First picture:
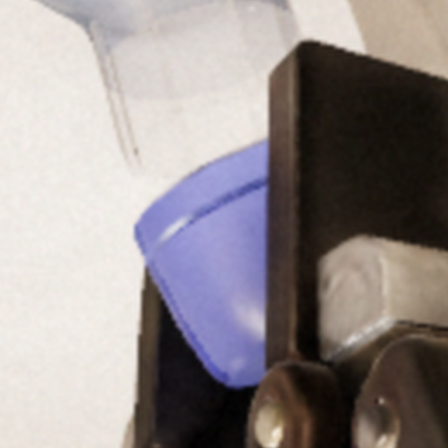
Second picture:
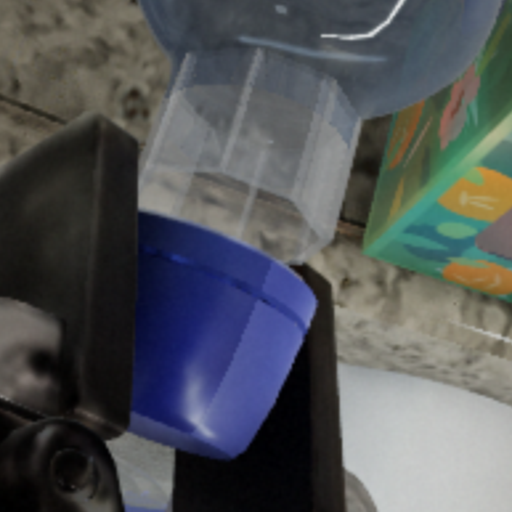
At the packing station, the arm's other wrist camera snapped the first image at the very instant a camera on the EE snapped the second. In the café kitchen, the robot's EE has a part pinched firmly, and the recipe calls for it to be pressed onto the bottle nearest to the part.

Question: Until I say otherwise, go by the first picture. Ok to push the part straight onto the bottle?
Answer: Not yet. Swing the part's rear end 7° to the left, pivoting on its leading end. Shift the part 1.9 mm to the left and 2.0 mm nearer to the camera. Then push it straight on.
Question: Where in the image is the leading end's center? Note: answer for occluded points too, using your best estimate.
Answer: (254, 182)
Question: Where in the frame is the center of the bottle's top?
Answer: (224, 137)
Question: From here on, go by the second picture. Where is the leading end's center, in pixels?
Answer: (194, 258)
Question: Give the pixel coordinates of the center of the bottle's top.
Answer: (227, 218)
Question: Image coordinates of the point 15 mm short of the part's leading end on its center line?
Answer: (149, 372)
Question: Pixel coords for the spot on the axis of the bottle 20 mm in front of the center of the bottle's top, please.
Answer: (177, 367)
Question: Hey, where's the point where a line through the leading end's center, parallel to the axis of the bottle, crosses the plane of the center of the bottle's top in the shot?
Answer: (208, 217)
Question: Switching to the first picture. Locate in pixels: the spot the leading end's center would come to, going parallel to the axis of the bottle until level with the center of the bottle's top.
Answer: (241, 139)
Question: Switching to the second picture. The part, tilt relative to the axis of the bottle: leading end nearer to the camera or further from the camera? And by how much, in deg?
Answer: Nearer, 6°
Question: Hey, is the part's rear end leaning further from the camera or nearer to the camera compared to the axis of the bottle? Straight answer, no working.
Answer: Further
